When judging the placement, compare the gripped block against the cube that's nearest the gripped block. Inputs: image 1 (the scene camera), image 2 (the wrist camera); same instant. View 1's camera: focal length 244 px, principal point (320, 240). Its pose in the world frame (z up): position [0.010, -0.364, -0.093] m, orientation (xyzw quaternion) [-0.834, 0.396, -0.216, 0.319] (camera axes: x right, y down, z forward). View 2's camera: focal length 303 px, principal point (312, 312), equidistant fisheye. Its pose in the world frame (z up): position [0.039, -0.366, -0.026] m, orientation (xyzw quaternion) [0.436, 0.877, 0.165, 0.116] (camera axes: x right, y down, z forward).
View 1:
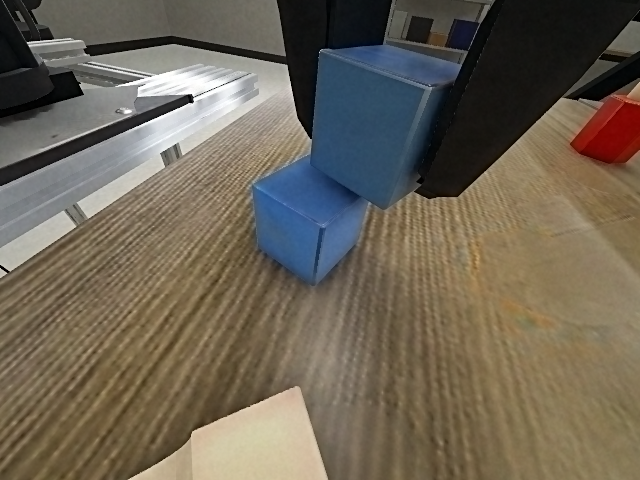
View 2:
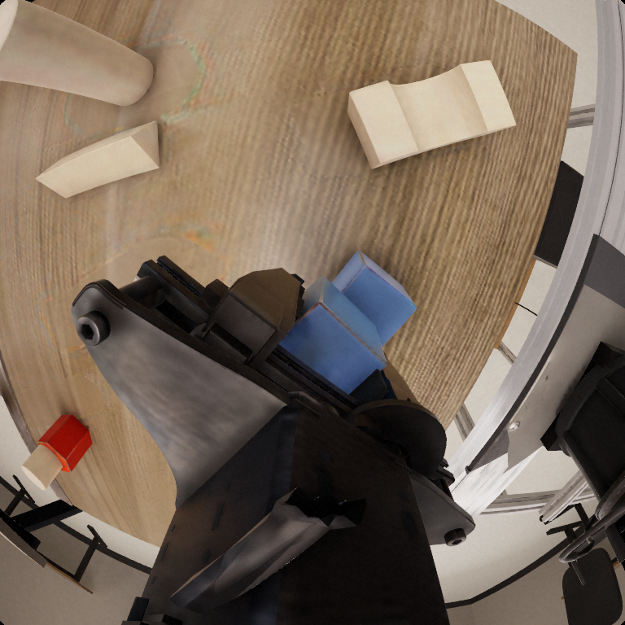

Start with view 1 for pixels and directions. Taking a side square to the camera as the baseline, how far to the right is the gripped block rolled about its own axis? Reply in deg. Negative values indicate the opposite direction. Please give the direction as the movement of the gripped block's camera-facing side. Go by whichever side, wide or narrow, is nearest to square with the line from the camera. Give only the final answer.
-27
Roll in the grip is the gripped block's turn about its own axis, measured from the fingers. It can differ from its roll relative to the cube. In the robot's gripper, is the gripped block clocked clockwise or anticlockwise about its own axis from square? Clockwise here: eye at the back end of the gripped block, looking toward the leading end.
clockwise
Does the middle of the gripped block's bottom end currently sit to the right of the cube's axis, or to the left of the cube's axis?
right
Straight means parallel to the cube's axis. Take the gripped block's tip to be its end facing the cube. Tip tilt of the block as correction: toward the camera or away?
As correction, the tip should be tilted 2° toward the camera.
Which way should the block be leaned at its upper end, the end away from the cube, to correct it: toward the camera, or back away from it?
Back away from it
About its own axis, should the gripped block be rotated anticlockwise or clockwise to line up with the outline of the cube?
anticlockwise
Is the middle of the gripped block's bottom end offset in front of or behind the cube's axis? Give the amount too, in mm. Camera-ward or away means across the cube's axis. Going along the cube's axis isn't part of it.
behind, 5.5 mm
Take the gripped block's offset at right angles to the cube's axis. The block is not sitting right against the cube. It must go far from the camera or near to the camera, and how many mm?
Near to the camera, by 5.5 mm.
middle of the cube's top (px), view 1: (314, 183)
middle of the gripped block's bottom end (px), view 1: (372, 171)
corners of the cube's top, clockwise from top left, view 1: (246, 183), (308, 152), (376, 183), (324, 227)
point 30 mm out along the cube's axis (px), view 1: (326, 74)
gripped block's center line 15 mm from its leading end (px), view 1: (387, 123)
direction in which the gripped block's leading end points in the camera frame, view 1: [-0.11, 0.68, 0.73]
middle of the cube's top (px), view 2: (368, 315)
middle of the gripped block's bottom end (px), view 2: (322, 325)
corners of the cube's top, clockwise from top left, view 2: (364, 263), (420, 308), (370, 360), (315, 322)
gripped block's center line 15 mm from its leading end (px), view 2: (320, 343)
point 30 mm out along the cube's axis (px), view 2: (378, 354)
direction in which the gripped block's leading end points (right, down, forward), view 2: [0.06, -0.36, 0.93]
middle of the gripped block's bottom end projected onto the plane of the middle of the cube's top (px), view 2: (322, 320)
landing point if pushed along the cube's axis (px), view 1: (368, 184)
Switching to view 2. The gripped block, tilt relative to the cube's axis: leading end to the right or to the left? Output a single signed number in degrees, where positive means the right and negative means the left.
0
